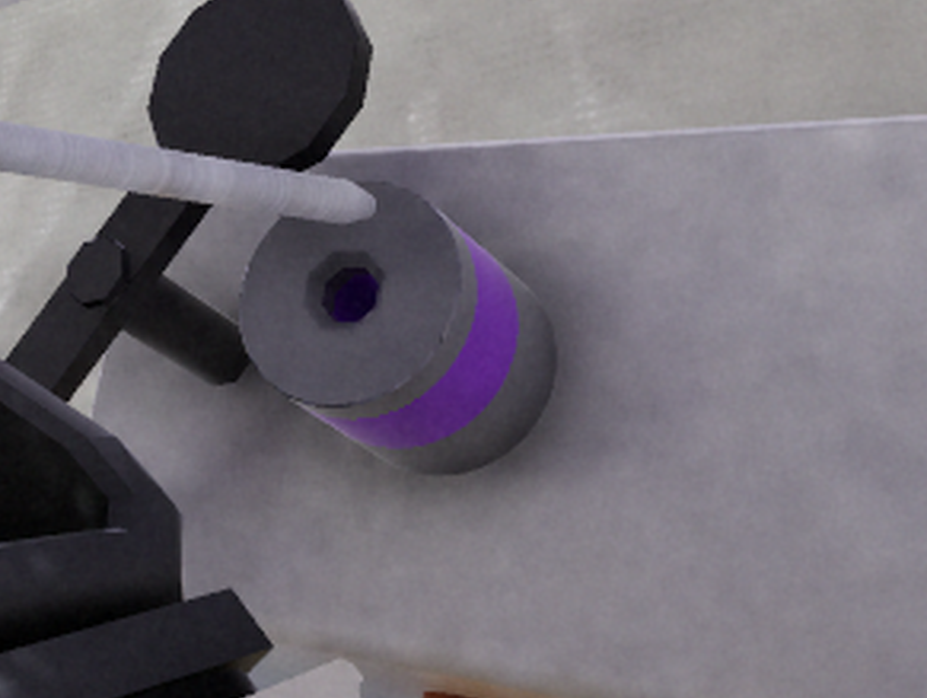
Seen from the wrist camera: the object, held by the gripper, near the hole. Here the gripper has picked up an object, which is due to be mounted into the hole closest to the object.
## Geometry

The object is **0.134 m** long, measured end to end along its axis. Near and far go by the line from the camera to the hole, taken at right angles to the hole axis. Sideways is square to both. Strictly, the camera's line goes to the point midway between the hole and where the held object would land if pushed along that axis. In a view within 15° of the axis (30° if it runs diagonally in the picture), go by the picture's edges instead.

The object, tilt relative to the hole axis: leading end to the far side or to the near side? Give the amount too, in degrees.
near side, 1 degree
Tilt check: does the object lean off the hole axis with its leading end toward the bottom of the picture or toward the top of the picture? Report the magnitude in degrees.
up, 21 degrees
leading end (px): (368, 206)
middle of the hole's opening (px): (343, 289)
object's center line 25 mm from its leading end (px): (200, 178)
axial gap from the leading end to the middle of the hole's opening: 5.3 mm
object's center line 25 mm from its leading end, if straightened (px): (248, 108)
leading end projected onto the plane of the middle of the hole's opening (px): (391, 225)
